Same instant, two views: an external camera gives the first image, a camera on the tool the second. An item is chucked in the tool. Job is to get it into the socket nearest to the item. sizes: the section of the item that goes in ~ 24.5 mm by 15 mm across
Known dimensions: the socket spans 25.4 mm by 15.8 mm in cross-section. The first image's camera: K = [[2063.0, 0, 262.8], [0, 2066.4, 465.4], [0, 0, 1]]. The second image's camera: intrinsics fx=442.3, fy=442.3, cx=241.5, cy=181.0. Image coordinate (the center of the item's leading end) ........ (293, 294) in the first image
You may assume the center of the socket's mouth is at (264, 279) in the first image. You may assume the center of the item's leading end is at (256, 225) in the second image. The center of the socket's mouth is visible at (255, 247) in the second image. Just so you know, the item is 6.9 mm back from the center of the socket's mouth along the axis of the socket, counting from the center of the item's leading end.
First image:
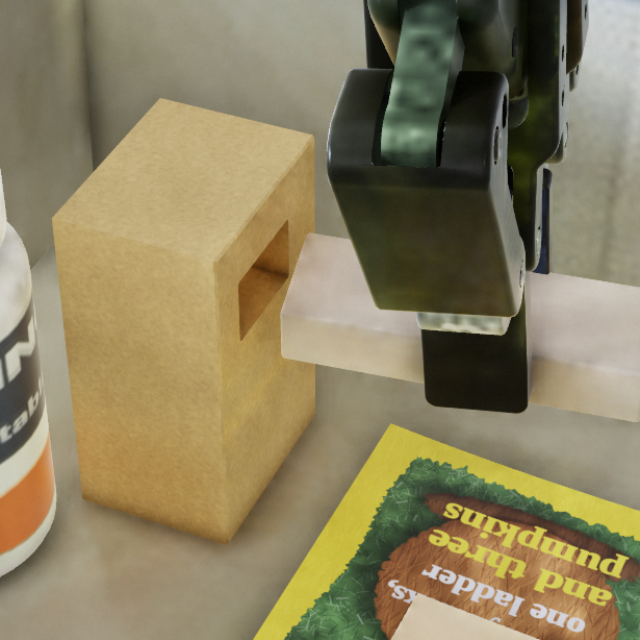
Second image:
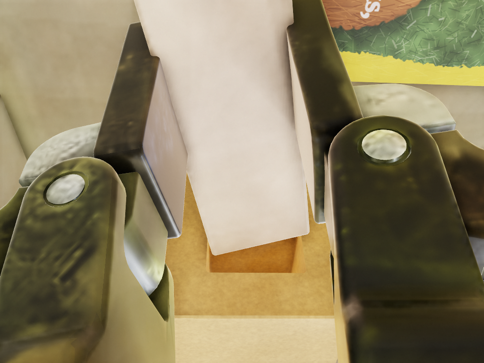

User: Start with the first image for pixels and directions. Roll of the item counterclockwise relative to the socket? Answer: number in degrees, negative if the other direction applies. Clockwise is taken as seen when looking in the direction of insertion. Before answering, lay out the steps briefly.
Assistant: Across its leading end, its midline runs from (279, 336) to (307, 254)
Matched to the socket, that would run from (280, 329) to (307, 260)
So it's rolled about 9° counterclockwise
So: 9
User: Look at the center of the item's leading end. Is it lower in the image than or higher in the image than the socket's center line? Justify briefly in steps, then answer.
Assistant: Leading end at (293, 294), socket at (264, 279)
Gap along the axis ≈ 6.9 mm
Pushed straight in, it lands at (264, 286)
Its miss has a component of 6.4 px down in the image
Scale that way ≈ 4.66 px/mm
Offset = 6.4 / 4.66 = 1.4 mm
So: lower
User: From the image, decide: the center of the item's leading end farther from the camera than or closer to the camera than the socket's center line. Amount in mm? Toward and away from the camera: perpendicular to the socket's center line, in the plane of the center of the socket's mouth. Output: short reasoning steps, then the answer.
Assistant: The first image: leading end at (293, 294), socket at (264, 279)
The second image: leading end at (256, 225), socket at (255, 247)
Let g be the gap along the axis, d the offset away from the first image's camera, and s the offset downward in the first image
s ≈ 1.4 mm
In the first image it looks 6.9 mm out along the axis: 0.94 g + 0.34 d = 6.9
In the second image it looks -0.2 mm across the axis (right is positive): -0.82 d + 0.57 s = -0.2
Solving: g = 6.9 mm, d = 1.2 mm
So: farther, 1.2 mm
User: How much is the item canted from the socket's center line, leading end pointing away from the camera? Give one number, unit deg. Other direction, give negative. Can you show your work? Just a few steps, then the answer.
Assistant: If it were straight, the item would be seen about 71° from end-on
It's seen about 80° from end-on
Its tail end leans 80 - 71 = 9° farther from the camera, so its leading end points closer to the camera
So: -9
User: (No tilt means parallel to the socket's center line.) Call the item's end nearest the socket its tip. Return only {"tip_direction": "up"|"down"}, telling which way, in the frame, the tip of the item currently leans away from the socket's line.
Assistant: {"tip_direction": "down"}
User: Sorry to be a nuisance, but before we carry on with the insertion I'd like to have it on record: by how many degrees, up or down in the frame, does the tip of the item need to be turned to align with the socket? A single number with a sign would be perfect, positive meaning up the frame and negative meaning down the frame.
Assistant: +5°
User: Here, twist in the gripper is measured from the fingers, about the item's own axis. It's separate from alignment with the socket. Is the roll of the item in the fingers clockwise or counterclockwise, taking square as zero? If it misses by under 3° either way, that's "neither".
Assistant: counterclockwise
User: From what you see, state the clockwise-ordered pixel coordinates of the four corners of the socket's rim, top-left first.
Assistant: (288, 217), (289, 276), (240, 342), (238, 283)
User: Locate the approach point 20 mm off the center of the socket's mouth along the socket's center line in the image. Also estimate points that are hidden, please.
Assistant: (349, 302)
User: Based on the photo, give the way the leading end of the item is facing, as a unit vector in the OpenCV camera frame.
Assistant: [-0.97, -0.18, 0.17]
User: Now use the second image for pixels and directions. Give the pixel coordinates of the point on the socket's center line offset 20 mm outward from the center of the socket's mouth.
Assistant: (259, 194)
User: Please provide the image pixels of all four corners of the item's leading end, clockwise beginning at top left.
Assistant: (206, 216), (295, 195), (310, 235), (212, 257)
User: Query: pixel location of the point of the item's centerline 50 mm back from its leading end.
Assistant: (220, 39)
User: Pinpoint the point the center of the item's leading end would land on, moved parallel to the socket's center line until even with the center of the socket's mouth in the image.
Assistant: (254, 242)
